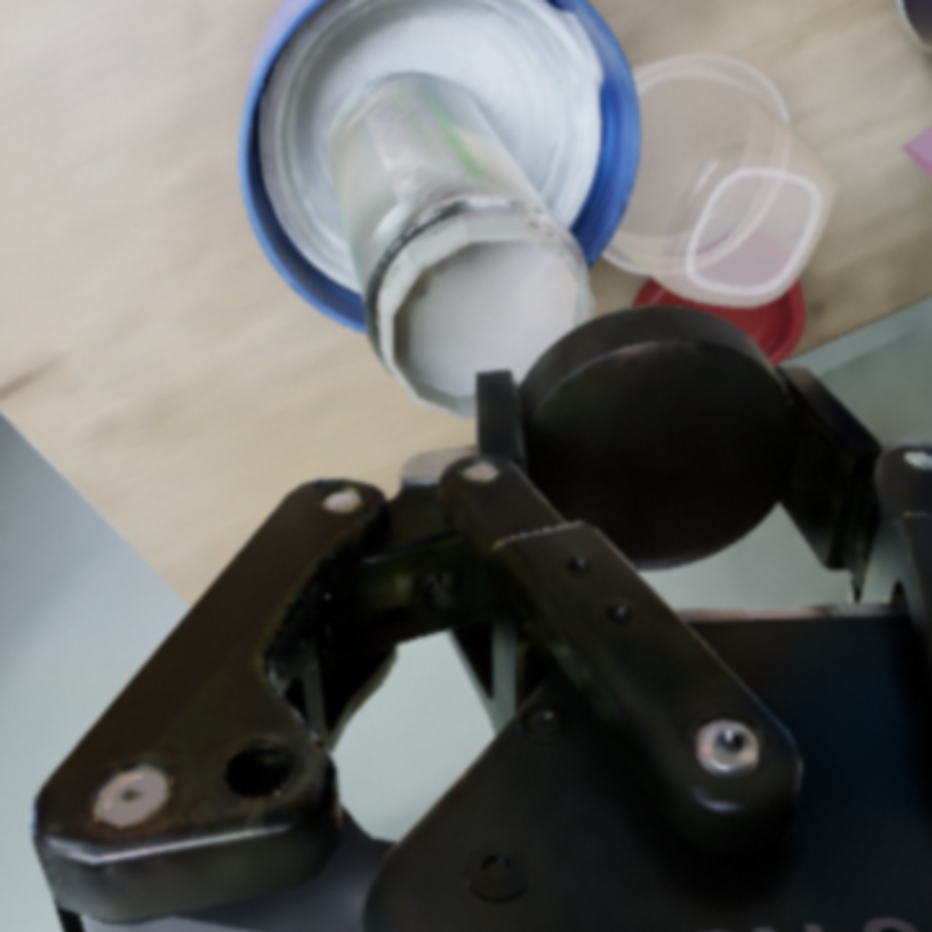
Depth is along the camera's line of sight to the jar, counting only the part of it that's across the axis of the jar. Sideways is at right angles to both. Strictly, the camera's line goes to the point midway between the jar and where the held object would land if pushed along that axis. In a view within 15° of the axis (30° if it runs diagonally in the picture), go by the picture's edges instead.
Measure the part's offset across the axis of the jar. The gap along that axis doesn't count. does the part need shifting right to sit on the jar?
no

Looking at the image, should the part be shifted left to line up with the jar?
Yes

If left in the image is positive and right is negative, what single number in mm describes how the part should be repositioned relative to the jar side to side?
+17 mm

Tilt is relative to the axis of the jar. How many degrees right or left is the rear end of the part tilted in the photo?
9° left.

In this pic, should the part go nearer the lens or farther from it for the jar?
Nearer

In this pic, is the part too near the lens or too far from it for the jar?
Too far

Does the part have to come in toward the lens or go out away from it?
in

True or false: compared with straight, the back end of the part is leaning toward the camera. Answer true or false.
true

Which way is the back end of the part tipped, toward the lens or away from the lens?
Toward the lens

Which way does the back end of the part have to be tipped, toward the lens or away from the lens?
Away from the lens
